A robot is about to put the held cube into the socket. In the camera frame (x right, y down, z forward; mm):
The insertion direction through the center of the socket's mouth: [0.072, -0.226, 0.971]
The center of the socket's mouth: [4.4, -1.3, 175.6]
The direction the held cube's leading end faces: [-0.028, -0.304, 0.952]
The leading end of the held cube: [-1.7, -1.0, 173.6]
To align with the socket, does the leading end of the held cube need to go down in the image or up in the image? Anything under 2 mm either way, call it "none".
none
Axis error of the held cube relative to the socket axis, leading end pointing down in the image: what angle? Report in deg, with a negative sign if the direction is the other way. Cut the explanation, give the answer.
-5
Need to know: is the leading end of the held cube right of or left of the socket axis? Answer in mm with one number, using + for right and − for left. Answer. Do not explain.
-6.0
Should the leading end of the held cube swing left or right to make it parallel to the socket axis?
Right
